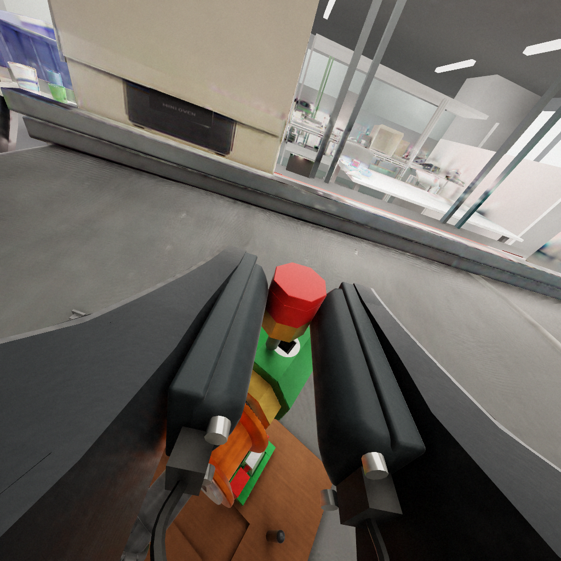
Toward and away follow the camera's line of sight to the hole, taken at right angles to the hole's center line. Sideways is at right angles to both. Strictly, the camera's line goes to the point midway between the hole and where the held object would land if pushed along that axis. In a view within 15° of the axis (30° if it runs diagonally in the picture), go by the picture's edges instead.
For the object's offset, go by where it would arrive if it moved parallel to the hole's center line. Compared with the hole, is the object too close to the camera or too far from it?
Too close
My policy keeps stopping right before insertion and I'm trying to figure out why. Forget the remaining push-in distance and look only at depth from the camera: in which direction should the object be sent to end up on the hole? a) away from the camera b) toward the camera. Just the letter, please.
a
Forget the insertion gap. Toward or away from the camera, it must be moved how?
Away from the camera
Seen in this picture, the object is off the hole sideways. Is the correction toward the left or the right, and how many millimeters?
Toward the right, 4.7 mm
